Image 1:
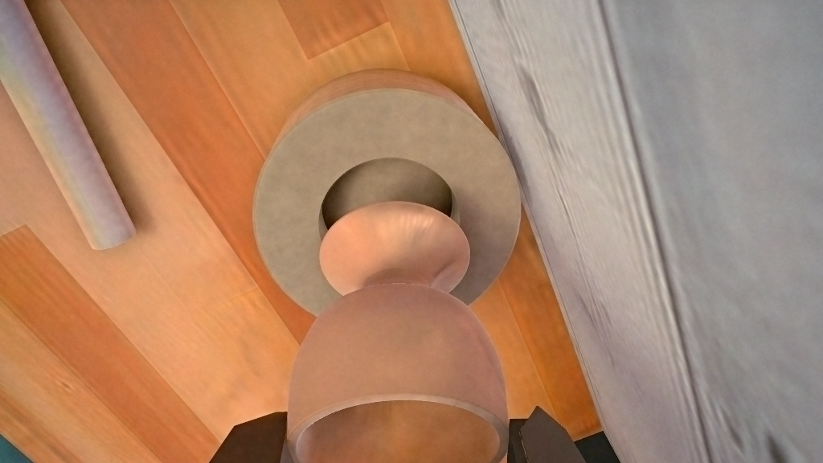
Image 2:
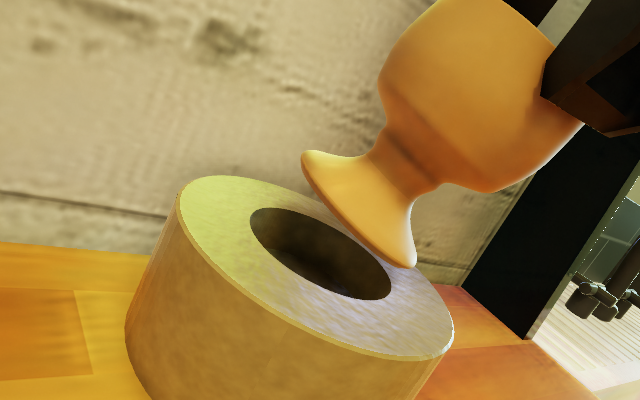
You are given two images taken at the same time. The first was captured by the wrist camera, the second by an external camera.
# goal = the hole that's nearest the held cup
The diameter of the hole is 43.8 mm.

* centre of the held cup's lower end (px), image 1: [395, 254]

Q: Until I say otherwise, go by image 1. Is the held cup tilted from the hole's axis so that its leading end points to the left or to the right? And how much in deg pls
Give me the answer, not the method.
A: right, 5 degrees

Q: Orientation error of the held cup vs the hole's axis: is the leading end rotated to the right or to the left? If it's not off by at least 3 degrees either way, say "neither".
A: right

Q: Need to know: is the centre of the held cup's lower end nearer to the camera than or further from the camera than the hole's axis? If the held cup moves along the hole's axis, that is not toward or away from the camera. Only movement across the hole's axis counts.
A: further

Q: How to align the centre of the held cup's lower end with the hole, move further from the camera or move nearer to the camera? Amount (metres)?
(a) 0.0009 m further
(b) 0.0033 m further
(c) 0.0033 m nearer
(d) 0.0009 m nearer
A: c
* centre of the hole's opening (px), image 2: [322, 249]
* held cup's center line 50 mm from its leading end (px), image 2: [493, 77]
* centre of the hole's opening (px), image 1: [390, 225]
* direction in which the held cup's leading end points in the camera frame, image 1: [-0.04, -0.68, 0.73]
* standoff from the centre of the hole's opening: 0.0131 m
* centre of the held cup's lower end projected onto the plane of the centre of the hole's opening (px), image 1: [392, 234]
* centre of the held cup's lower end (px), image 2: [353, 213]
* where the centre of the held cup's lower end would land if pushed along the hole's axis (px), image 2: [331, 252]
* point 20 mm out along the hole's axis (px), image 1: [394, 256]
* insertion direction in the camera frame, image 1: [-0.09, -0.44, 0.89]
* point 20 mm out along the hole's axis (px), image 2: [355, 188]

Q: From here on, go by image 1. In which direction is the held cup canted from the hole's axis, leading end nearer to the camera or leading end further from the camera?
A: nearer
